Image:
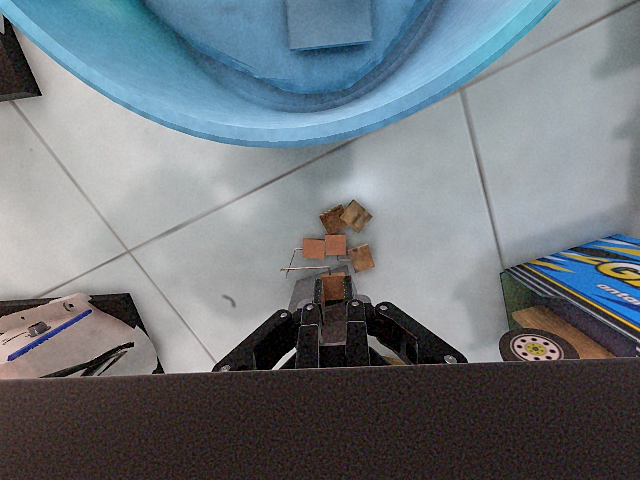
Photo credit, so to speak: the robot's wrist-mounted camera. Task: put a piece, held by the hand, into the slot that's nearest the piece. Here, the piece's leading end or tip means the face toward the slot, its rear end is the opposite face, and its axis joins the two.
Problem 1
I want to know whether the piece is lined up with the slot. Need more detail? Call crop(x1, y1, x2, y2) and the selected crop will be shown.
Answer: crop(290, 240, 390, 340)
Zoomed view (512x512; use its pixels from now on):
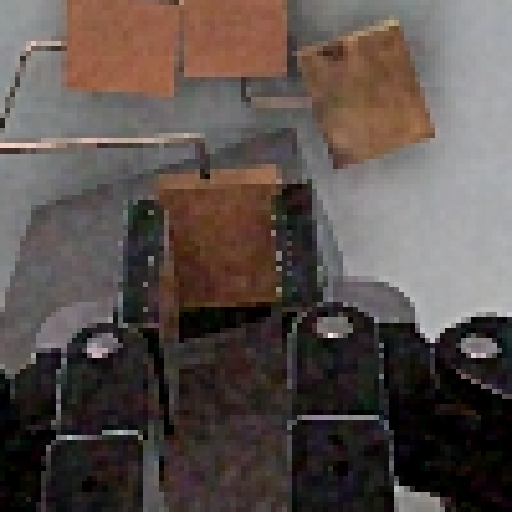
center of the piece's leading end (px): (231, 295)
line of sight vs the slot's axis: 57°
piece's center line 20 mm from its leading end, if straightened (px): (192, 202)
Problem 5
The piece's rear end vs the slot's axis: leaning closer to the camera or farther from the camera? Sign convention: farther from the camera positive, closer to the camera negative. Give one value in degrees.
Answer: -6
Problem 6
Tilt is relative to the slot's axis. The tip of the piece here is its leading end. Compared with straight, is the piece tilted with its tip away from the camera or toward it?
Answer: It's tilted with its tip away from the camera.
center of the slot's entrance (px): (209, 319)
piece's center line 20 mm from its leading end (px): (219, 201)
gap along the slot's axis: 4.8 mm
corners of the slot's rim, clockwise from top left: (148, 323), (271, 287), (274, 316), (145, 353)
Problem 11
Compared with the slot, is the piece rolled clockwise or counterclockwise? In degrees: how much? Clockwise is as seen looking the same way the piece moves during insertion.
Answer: 1° clockwise
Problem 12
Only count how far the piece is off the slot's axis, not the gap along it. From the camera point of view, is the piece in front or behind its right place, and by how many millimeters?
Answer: In front, 3.2 mm
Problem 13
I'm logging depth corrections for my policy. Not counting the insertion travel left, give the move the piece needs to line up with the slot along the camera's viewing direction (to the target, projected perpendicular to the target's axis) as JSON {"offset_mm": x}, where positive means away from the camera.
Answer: {"offset_mm": 3.2}
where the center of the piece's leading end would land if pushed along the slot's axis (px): (240, 317)
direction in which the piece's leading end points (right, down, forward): [0.12, 0.92, 0.38]
